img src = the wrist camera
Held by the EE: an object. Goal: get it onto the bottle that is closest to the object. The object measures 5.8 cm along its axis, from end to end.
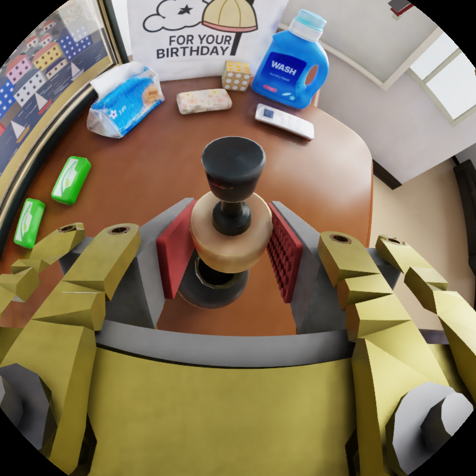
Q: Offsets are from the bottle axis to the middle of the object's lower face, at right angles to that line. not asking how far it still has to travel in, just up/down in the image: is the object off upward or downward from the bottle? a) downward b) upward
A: b
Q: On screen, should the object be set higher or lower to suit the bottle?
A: lower
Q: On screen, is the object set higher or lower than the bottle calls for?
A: higher
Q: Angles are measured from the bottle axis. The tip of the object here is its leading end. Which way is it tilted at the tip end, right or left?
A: right
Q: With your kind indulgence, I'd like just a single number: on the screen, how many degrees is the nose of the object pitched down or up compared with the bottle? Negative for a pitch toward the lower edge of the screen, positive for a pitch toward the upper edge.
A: -14°
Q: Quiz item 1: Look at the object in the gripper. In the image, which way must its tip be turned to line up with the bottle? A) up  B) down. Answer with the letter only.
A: A
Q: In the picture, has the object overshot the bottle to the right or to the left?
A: It has overshot to the right.
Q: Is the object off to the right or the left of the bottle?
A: It's off to the right.
